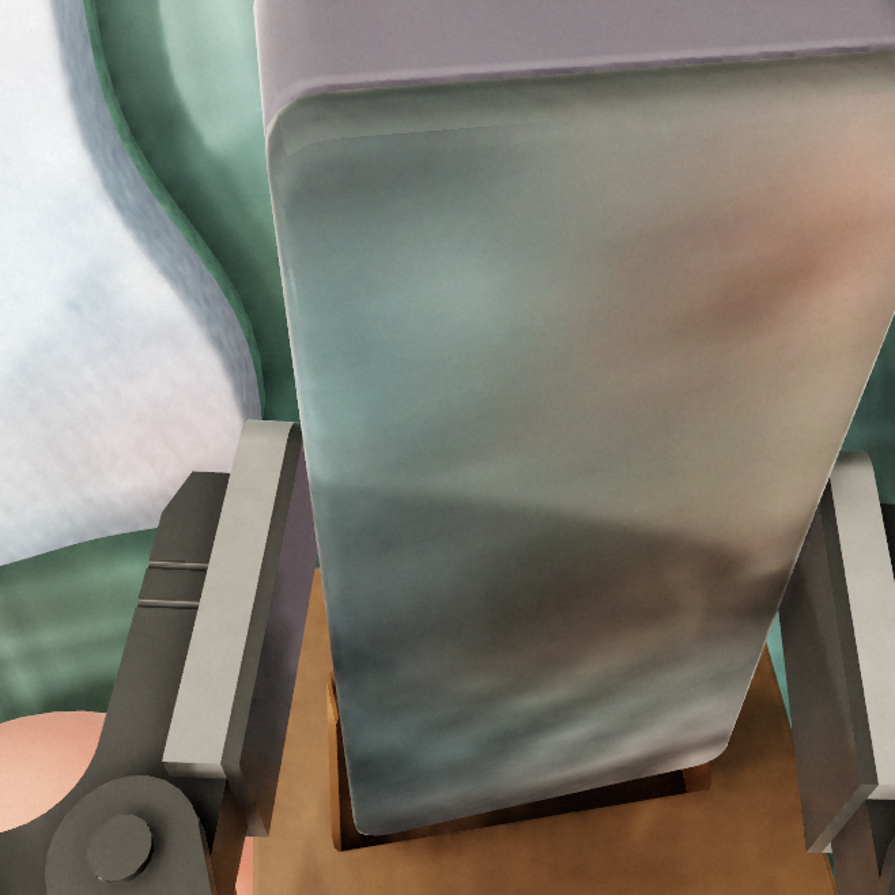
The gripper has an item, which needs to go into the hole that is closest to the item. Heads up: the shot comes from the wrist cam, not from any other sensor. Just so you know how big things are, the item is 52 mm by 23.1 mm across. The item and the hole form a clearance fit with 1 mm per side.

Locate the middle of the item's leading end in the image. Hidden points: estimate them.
[529, 723]
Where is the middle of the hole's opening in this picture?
[516, 729]
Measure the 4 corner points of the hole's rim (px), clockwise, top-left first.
[325, 672], [675, 622], [714, 788], [332, 853]
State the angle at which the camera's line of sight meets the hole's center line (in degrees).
19
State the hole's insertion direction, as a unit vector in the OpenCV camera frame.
[-0.08, 0.66, 0.75]
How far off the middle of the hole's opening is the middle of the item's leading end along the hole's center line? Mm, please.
3 mm
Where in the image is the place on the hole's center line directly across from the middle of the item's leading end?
[517, 722]
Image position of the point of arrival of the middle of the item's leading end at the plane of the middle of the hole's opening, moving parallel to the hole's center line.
[528, 730]
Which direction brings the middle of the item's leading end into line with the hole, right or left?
Left
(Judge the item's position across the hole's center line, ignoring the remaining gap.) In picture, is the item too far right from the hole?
Yes
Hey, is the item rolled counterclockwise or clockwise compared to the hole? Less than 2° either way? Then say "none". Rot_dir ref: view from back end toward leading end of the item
Counterclockwise
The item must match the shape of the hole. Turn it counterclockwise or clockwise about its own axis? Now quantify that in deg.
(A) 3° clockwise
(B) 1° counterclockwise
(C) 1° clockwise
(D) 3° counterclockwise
A
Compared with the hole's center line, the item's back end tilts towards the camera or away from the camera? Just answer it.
Away
